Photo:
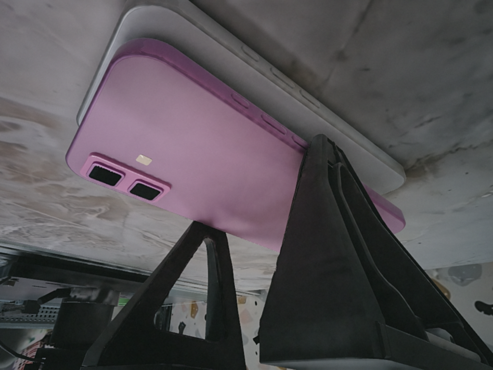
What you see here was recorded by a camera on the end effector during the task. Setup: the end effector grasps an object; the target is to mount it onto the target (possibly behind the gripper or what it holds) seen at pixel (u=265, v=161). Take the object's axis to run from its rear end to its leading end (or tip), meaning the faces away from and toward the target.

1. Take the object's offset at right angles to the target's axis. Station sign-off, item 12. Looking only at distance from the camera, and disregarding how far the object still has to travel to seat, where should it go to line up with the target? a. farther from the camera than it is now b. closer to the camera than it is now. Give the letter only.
b

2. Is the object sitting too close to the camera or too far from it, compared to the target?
Too far

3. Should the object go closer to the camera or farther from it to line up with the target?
Closer

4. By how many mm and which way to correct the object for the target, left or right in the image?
3.4 mm right

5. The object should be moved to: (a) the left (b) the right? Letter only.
b

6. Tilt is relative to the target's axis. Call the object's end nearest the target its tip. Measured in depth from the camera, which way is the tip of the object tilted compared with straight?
Away from the camera

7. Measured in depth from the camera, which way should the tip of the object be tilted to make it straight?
Toward the camera

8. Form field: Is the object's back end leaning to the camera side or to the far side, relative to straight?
The back end leans 6° to the camera side.
